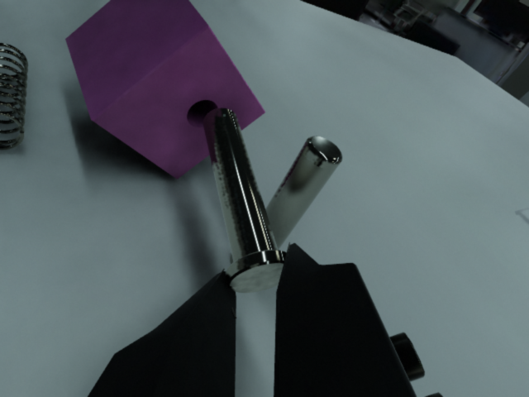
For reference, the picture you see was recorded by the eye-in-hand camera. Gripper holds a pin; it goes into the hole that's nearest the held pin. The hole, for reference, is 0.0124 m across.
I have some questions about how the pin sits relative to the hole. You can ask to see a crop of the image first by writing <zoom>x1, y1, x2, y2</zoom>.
<zoom>100, 30, 340, 270</zoom>
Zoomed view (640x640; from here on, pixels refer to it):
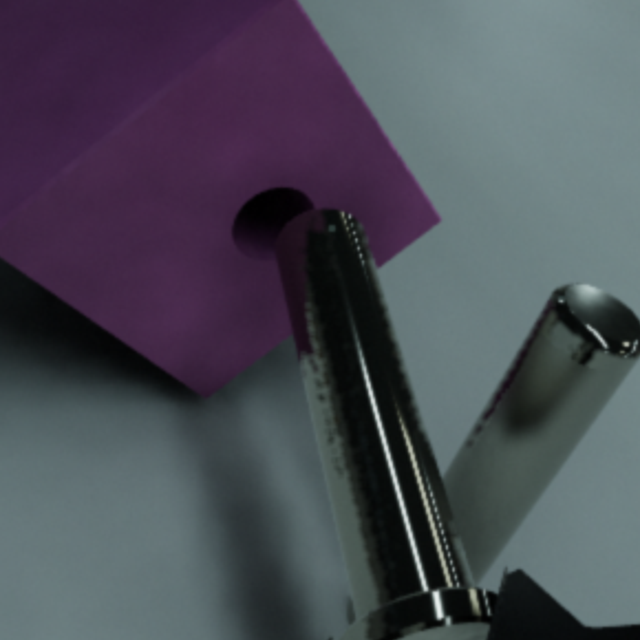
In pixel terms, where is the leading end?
x=319, y=240
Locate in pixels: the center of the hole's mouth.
x=274, y=225
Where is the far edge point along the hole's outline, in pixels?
x=292, y=252
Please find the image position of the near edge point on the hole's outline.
x=255, y=195
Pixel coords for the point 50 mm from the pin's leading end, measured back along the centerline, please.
x=411, y=584
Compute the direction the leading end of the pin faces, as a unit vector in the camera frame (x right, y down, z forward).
[-0.25, -0.79, 0.56]
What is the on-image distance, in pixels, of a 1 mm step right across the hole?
7.1
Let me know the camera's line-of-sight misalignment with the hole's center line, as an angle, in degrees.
42 degrees
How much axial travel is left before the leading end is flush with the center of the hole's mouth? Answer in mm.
14.0 mm
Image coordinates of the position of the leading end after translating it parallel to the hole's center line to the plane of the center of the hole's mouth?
x=279, y=177
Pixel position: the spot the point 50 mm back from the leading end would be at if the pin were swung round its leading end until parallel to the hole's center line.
x=514, y=548
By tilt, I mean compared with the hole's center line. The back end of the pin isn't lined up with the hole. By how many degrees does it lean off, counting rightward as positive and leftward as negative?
-12°
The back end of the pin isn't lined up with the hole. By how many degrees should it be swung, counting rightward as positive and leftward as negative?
+12°
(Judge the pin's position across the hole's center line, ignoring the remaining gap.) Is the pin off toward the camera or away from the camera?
toward the camera
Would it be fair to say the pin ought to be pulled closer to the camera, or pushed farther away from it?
pushed
